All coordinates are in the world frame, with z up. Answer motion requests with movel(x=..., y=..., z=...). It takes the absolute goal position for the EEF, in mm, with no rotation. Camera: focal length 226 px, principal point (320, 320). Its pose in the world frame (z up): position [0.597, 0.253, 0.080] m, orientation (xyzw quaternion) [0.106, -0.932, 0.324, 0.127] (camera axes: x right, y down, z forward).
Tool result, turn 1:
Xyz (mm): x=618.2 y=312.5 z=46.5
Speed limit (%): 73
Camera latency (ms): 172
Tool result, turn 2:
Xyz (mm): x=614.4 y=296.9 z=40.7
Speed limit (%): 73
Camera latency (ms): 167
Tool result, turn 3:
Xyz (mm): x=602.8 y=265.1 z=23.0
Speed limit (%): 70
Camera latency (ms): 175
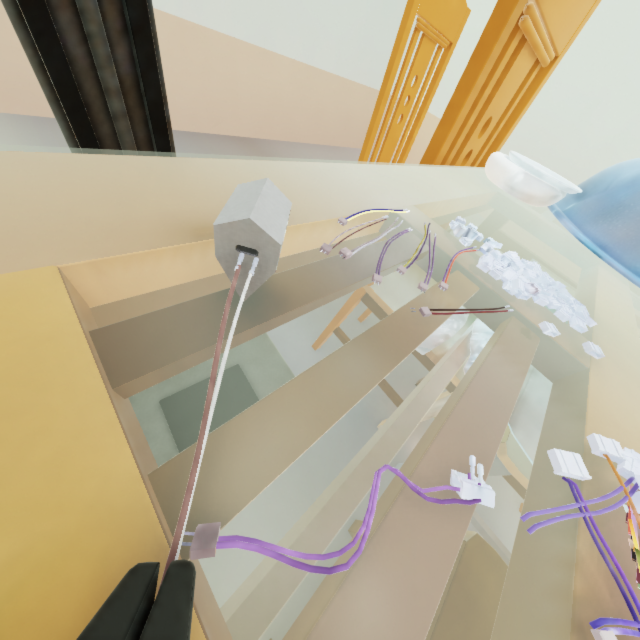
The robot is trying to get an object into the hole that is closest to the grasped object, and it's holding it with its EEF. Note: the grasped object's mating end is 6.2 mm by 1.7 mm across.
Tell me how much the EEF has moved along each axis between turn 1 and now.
x=-15.4 y=-47.4 z=-23.5

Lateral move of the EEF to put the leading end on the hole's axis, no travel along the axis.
movel(x=604.2, y=265.2, z=22.4)

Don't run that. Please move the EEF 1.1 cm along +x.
movel(x=613.8, y=265.1, z=23.0)
